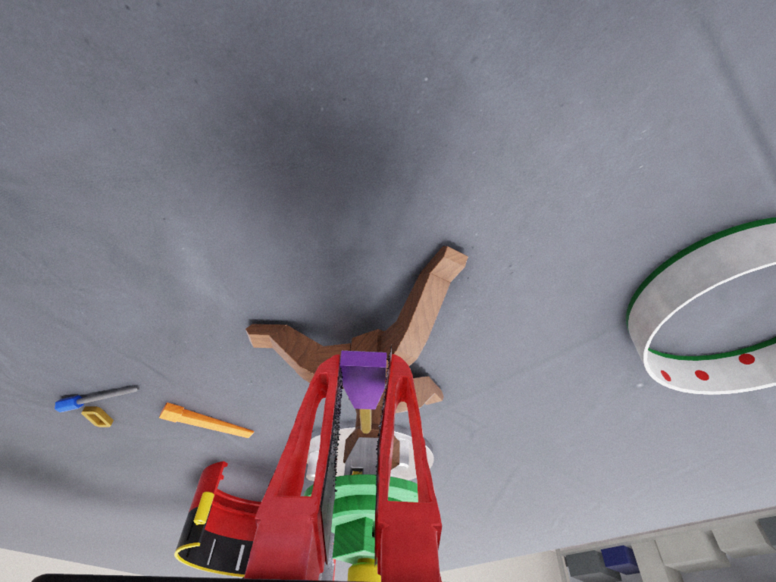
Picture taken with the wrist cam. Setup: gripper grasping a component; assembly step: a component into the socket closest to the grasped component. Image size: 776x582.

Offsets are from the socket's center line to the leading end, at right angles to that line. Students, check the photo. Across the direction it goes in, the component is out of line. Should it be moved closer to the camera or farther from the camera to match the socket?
Closer

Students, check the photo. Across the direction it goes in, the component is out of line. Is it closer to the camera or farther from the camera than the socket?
Farther

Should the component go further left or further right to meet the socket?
left

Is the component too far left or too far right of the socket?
right

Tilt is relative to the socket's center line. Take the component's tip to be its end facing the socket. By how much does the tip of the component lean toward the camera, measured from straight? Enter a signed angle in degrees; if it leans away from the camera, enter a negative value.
-9°

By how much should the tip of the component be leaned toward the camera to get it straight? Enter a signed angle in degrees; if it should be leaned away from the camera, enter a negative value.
9°
